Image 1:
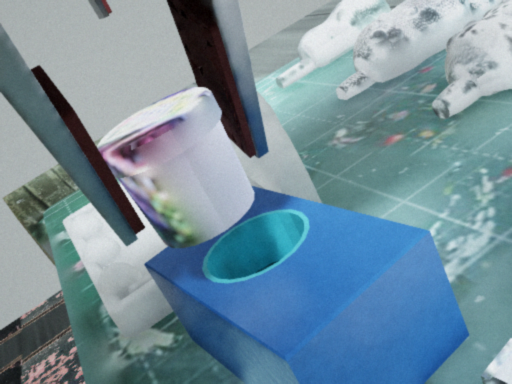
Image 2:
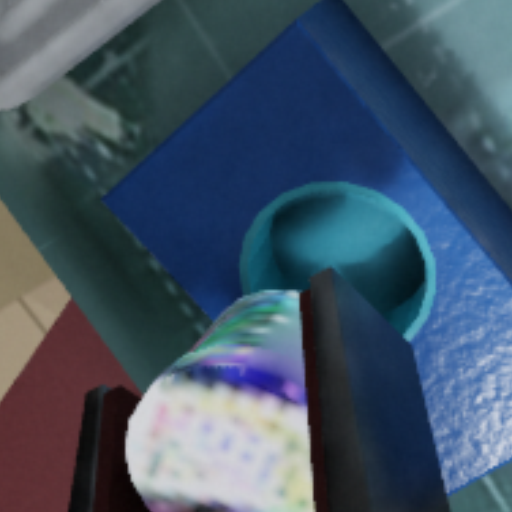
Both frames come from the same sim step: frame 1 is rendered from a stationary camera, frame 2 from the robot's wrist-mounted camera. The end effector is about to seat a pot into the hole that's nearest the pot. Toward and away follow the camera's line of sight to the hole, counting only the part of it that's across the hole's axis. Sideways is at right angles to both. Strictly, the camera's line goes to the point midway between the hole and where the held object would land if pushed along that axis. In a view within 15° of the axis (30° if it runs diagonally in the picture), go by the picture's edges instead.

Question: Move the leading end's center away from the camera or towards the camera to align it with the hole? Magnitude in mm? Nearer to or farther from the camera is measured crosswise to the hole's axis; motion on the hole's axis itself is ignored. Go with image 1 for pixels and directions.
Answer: 6 mm away
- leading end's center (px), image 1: (208, 215)
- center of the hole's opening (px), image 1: (254, 243)
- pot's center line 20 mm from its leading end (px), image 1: (172, 154)
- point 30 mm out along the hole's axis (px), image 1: (209, 158)
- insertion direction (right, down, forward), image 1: [0.42, 0.82, 0.39]
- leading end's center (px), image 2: (288, 367)
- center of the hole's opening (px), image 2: (335, 277)
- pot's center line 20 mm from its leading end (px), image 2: (256, 431)
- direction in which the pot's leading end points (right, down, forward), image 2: [0.23, -0.47, 0.85]
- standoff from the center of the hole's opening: 18 mm
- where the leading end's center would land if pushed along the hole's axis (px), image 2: (309, 320)
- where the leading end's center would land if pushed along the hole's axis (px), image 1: (236, 265)

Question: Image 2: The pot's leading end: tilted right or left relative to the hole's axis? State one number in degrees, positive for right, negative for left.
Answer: +1
